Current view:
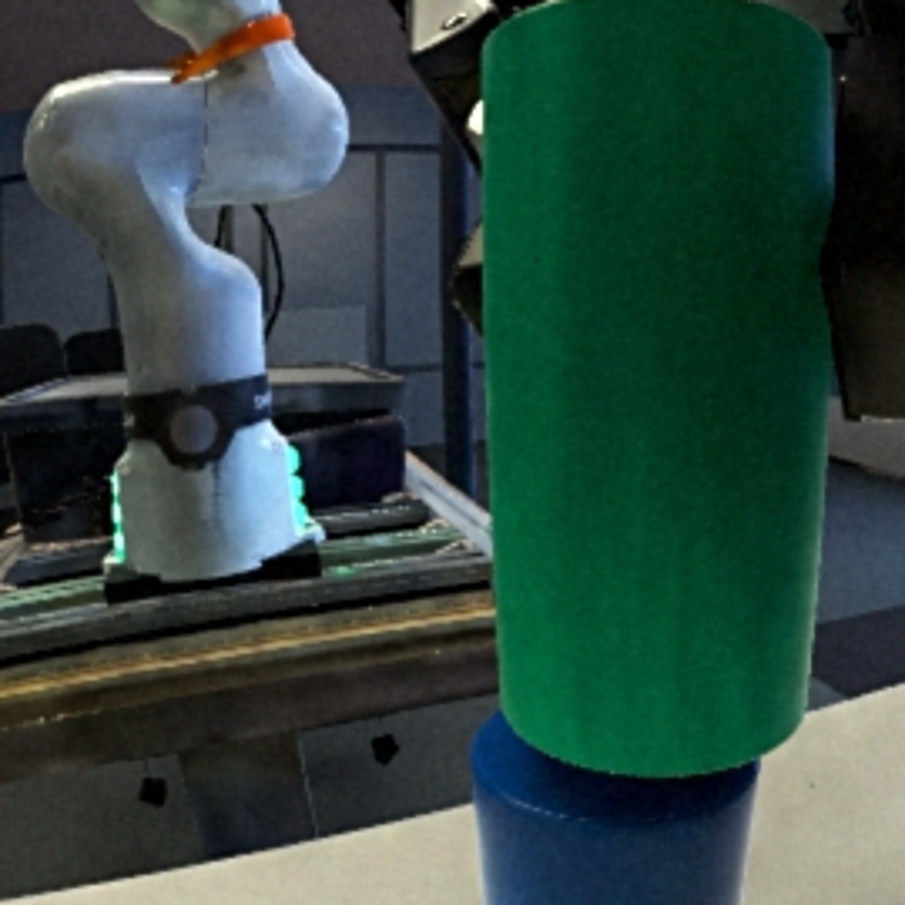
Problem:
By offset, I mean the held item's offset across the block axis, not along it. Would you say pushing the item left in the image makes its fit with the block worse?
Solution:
No
